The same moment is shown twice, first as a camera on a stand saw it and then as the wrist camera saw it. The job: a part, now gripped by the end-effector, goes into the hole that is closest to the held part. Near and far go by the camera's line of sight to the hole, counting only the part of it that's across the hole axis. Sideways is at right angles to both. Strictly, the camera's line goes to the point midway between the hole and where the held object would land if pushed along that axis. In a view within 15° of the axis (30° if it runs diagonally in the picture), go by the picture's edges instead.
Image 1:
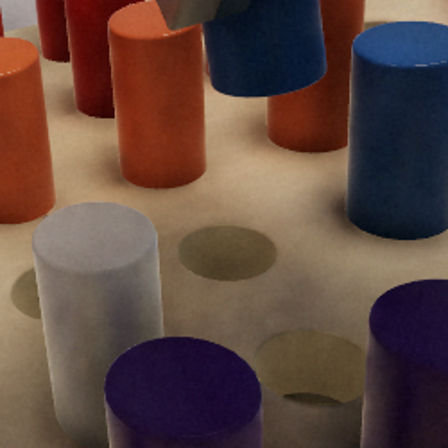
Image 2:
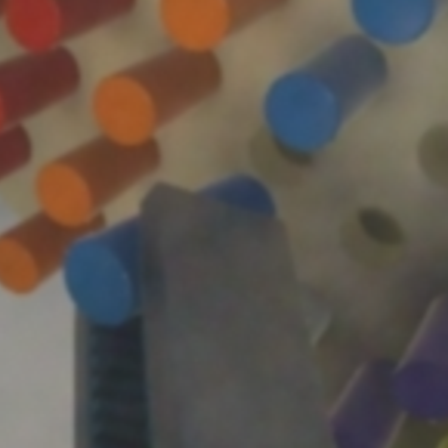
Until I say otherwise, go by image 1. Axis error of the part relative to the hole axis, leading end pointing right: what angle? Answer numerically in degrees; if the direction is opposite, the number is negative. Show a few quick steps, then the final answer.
Leading end at (268, 78)
10 mm back along its center line: (258, 8)
If it were straight, that would be at (267, 11)
The difference has a component of 9.2 px left
At about 8.38 px/mm, that's 9.2 / 8.38 = 1.1 mm
Its rear end leans asin(1.1 / 10) = 6° that way, so its leading end points right
=> 6
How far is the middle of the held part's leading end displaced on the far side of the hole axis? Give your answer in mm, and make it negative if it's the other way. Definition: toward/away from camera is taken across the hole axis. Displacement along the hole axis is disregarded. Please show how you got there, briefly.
Image 1: leading end at (268, 78), hole at (226, 250)
Image 2: leading end at (245, 209), hole at (280, 155)
Let g be the gap along the axis, d the offset away from image 1's camera, and s the offset to the right in image 1
s ≈ 5.8 mm
In image 1 it looks 23.2 mm out along the axis: 0.8 g + 0.61 d - 0.01 s = 23.2
In image 2 it looks 3.3 mm across the axis (down is positive): -0.95 d + 0.3 s = 3.3
Solving: g = 30.3 mm, d = -1.6 mm
=> -1.6
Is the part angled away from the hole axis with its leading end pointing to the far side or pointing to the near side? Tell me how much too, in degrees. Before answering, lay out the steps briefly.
If it were straight, the part would be seen about 61° from end-on
It's seen about 69° from end-on
Its rear end leans 69 - 61 = 8° to the far side, so its leading end points to the near side
=> near side, 8°
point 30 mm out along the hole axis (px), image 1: (222, 78)
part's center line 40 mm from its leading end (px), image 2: (96, 283)
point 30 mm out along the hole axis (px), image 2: (217, 209)
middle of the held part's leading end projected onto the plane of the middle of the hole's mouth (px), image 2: (306, 153)
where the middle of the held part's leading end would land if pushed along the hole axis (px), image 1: (268, 258)
